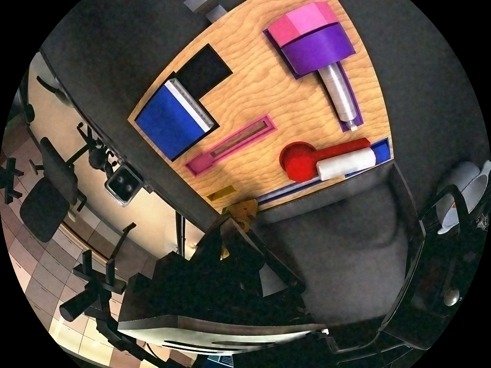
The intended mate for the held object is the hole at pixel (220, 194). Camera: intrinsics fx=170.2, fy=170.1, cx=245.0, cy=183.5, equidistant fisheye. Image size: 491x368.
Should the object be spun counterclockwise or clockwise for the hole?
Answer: Counterclockwise
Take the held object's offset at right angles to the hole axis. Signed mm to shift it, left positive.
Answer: 25.7 mm
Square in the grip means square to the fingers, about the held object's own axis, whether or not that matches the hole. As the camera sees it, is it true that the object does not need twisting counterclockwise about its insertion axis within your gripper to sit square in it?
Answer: No
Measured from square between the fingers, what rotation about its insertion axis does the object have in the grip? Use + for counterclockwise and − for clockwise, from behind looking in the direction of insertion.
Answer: -5.8°
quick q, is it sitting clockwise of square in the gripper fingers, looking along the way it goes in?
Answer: yes
